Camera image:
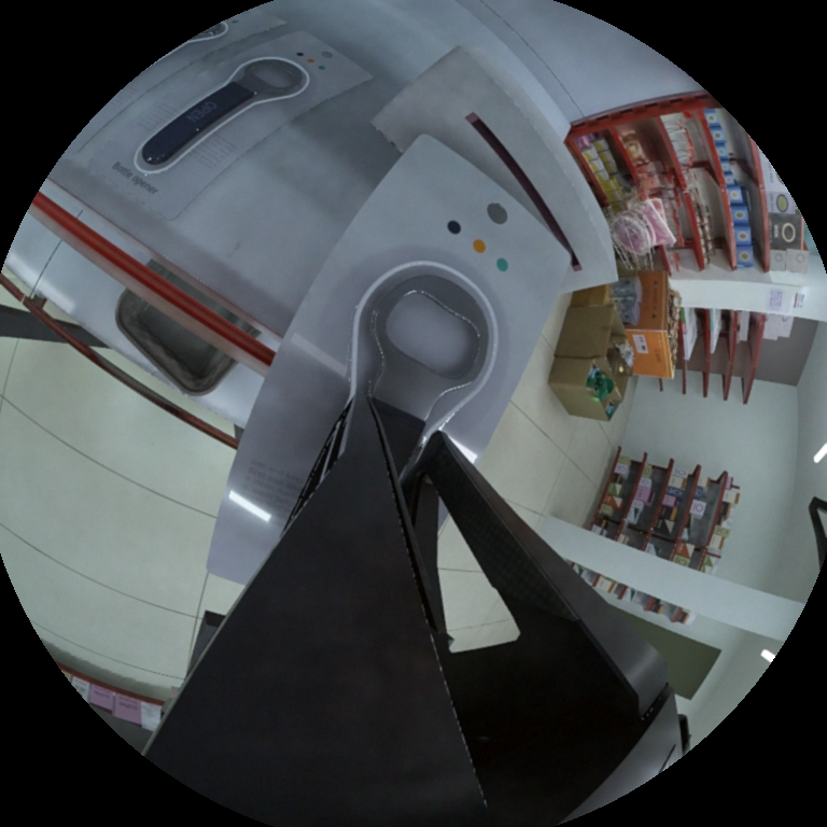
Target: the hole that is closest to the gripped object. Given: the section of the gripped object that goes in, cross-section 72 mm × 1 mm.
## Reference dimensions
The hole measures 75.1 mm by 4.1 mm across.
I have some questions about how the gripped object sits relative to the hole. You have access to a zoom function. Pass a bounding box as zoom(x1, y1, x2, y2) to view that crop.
zoom(230, 0, 710, 480)
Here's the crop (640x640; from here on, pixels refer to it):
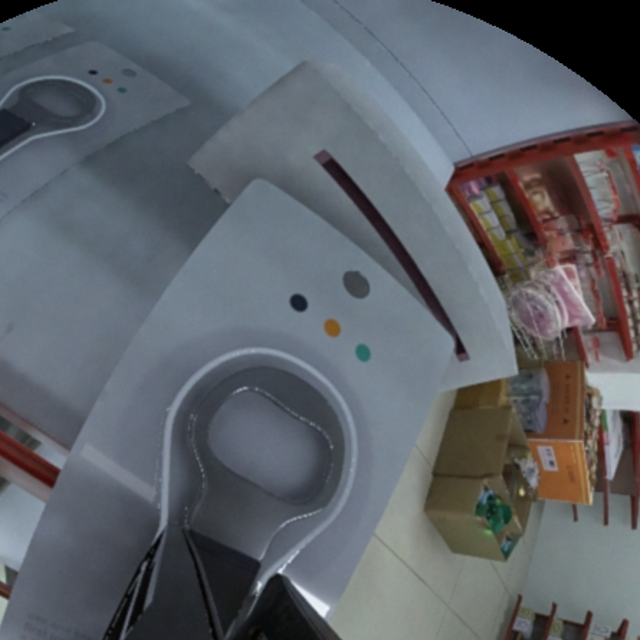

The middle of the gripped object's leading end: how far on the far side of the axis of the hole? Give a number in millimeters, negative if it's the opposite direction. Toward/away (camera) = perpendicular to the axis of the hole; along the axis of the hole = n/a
-4.5

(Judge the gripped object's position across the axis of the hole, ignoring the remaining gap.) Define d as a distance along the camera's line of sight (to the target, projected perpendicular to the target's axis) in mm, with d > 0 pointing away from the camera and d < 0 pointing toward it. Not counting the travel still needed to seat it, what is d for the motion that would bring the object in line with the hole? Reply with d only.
4.5

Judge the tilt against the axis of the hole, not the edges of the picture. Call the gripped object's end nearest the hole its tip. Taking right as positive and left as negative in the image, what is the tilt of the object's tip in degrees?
9°

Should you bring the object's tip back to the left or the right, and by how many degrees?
The left, 9°

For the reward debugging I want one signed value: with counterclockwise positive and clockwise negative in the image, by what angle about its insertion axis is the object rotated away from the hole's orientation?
11°

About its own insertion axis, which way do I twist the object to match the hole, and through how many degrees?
Clockwise, through 11 degrees.

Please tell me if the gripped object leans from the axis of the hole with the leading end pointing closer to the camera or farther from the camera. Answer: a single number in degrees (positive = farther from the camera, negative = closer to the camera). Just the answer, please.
-20

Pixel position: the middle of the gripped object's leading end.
(370, 258)

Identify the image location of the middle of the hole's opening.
(407, 262)

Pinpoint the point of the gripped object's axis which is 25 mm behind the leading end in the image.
(335, 322)

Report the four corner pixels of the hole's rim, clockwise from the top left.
(320, 164), (332, 157), (467, 352), (456, 355)

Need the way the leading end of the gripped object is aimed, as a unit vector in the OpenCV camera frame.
[0.45, -0.89, -0.05]

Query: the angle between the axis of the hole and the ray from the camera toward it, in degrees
25

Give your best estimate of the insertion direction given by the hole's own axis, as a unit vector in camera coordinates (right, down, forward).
[0.34, -0.88, 0.32]

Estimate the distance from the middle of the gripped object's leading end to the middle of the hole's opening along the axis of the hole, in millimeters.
13.6

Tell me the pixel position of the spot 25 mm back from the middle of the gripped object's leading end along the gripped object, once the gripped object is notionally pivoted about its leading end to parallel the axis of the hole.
(356, 302)

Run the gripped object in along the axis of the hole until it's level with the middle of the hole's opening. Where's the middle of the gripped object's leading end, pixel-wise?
(376, 240)
